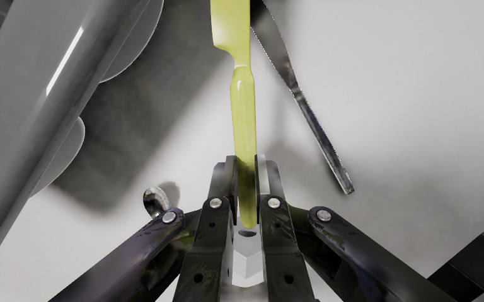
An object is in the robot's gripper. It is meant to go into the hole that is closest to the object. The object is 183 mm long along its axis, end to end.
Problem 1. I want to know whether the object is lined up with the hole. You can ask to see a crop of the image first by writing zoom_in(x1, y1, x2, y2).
zoom_in(200, 150, 320, 270)
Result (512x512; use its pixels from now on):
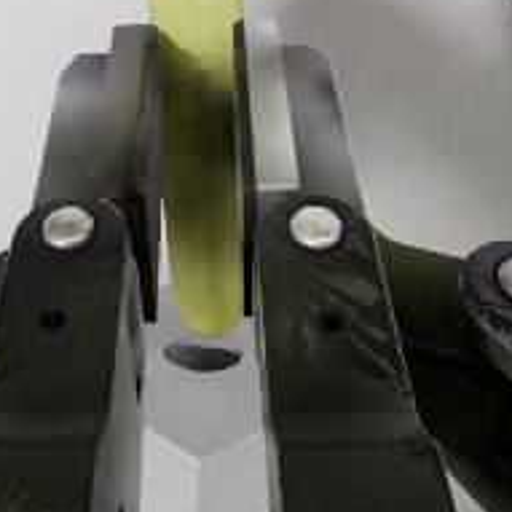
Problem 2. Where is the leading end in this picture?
(210, 321)
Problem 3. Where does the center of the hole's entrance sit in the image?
(203, 353)
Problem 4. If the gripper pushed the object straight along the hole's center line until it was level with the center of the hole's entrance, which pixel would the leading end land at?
(205, 396)
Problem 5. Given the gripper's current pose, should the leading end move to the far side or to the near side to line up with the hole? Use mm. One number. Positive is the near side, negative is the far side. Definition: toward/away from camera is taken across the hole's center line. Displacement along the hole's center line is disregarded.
-9
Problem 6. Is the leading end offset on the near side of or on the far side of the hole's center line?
Near side
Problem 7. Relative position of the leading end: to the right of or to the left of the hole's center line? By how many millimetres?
Right, 1 mm
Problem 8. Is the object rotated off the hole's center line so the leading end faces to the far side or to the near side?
Near side
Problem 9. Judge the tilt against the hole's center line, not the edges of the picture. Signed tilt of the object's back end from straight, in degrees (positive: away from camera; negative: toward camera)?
+5°
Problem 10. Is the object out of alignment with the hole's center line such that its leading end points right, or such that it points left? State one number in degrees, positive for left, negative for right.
-5
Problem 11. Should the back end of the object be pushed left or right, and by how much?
Right, 5°
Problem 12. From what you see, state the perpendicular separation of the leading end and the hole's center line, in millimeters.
9 mm
